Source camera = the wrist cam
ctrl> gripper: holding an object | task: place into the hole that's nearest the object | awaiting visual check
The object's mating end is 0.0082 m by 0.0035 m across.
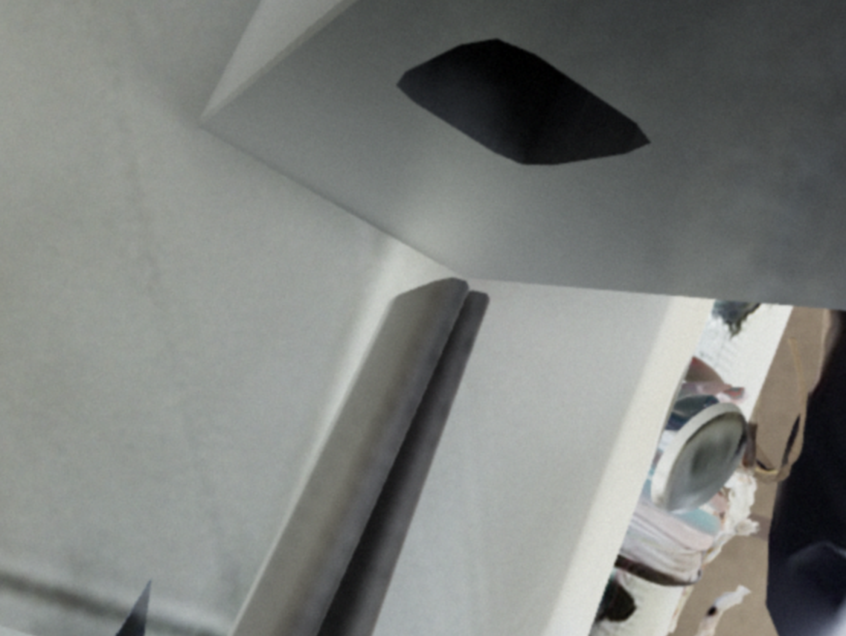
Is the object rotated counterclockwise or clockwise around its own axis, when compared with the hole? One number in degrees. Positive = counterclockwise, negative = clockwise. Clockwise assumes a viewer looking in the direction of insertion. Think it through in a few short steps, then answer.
Across its leading end, its midline runs from [415, 287] to [458, 312]
Matched to the hole, that would run from [415, 287] to [458, 312]
So it's rolled about 0°
Answer: 0
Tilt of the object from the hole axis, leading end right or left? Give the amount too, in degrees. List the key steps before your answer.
Leading end at [437, 299]
10 mm back along its center line: [360, 484]
If it were straight, that would be at [347, 480]
The difference has a component of 12.8 px right
At about 20.75 px/mm, that's 12.8 / 20.75 = 0.6 mm
Its tail end leans asin(0.6 / 10) = 3° that way, so its leading end points left
Answer: 3 degrees left
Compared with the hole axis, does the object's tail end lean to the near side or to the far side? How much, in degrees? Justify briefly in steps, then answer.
If it were straight, the object would be seen about 83° from end-on
It's seen about 70° from end-on
Its tail end leans 83 - 70 = 13° to the near side, so its leading end points to the far side
Answer: 13 degrees to the near side
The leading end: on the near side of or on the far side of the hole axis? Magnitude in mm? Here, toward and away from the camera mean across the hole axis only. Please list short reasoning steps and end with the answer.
Leading end at [437, 299], hole at [511, 111]
Gap along the axis ≈ 7.6 mm
Pushed straight in, it lands at [503, 165]
Its miss has a component of 51.9 px to the far side
Scale that way ≈ 6.3 px/mm
Offset = 51.9 / 6.3 = 8.2 mm
Answer: 8.2 mm to the far side
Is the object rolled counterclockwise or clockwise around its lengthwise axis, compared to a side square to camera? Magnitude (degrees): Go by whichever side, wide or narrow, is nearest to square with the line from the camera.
21 degrees clockwise
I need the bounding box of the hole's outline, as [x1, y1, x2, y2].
[382, 27, 671, 169]
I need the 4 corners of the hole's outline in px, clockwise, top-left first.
[382, 82], [495, 27], [671, 146], [522, 169]
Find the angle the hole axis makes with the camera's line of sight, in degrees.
72
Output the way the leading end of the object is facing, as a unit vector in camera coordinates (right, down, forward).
[0.37, -0.88, 0.28]
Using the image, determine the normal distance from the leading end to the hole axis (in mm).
8.3
